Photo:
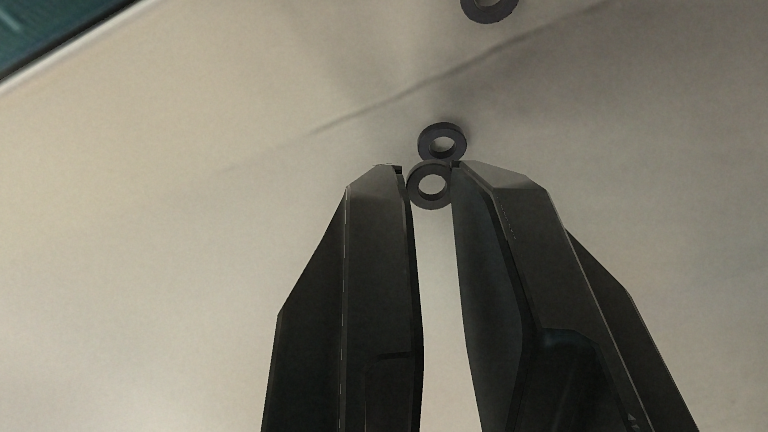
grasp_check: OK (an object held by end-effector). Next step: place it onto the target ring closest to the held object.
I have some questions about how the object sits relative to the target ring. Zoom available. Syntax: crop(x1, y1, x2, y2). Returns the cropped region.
crop(350, 90, 500, 240)
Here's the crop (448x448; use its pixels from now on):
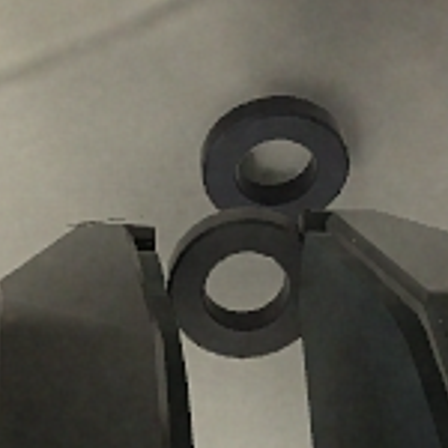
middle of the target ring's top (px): [276, 173]
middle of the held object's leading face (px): [243, 275]
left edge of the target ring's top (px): [202, 185]
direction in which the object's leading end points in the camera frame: [-0.02, -0.51, 0.86]
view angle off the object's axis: 28 degrees
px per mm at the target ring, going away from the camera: 12.2
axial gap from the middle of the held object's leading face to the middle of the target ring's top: 0.0090 m
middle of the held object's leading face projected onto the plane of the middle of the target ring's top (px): [229, 182]

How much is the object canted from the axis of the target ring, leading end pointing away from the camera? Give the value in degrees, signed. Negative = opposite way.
14

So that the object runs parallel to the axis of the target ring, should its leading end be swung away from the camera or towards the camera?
towards
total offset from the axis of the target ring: 0.0030 m
